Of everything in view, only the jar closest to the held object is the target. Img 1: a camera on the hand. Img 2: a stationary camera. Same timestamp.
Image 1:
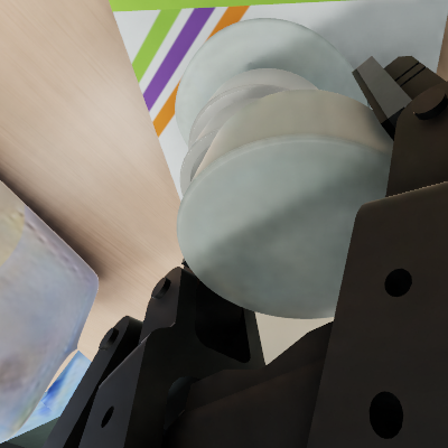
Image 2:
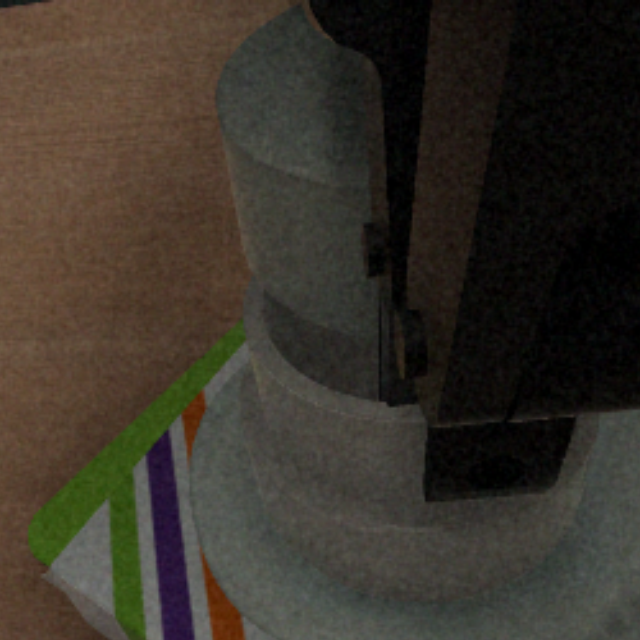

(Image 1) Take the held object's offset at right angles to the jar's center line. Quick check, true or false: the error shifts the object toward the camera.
True
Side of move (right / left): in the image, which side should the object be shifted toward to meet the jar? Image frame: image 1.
Left
